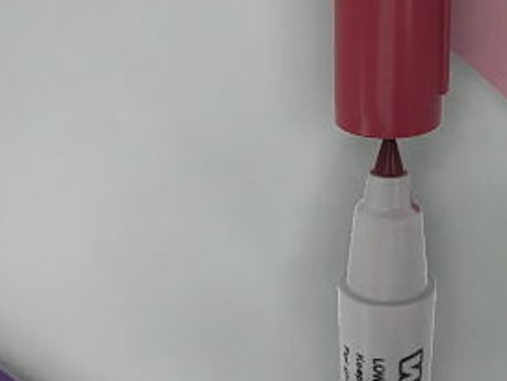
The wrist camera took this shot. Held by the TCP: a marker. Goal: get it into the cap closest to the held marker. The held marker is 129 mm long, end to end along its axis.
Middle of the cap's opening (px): (388, 120)
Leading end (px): (389, 132)
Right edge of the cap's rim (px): (436, 120)
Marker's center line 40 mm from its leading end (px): (385, 354)

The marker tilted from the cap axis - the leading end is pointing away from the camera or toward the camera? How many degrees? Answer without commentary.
Away, 7°

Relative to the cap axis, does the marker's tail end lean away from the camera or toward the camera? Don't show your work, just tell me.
Toward
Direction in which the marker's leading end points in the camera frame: [0.01, -0.89, -0.46]
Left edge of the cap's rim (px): (340, 120)
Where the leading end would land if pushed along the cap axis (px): (389, 116)
